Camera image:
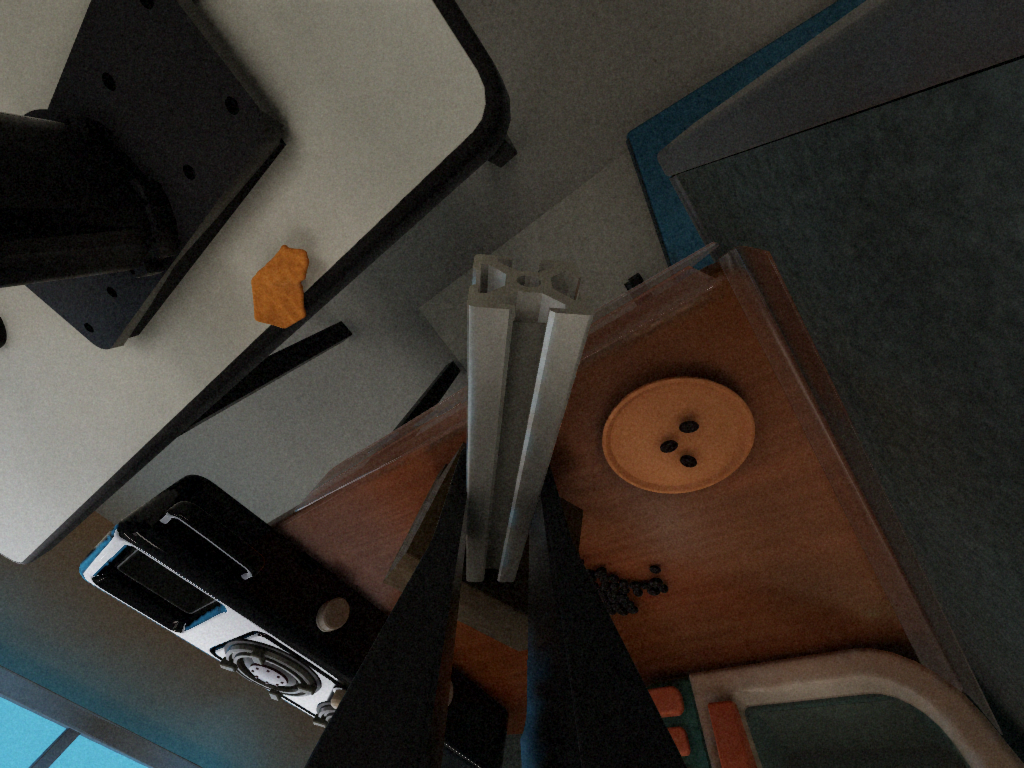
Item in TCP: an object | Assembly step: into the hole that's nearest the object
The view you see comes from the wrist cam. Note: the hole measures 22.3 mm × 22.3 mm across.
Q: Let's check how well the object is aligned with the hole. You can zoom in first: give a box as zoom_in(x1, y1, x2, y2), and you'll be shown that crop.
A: zoom_in(440, 440, 670, 670)
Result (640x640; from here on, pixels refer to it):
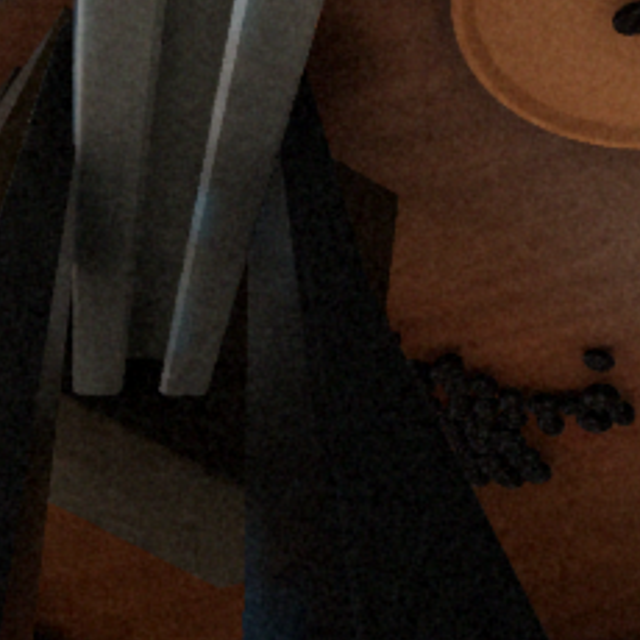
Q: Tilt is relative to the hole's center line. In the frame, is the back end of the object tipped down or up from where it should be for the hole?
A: up
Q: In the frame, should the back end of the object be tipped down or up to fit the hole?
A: down
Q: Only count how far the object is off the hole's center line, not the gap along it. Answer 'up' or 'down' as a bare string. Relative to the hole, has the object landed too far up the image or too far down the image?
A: down
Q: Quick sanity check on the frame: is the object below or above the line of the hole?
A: Below
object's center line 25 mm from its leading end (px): (151, 257)
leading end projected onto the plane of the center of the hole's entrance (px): (128, 333)
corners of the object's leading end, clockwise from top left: (82, 256), (205, 258), (208, 396), (71, 394)
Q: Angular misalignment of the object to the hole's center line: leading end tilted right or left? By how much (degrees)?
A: 21° right
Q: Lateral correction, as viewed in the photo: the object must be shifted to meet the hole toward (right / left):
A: Right
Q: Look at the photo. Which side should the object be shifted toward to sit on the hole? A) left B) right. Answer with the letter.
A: B
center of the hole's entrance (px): (140, 309)
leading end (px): (142, 322)
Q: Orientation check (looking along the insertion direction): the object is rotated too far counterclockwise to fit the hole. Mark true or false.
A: True
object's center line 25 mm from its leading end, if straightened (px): (212, 270)
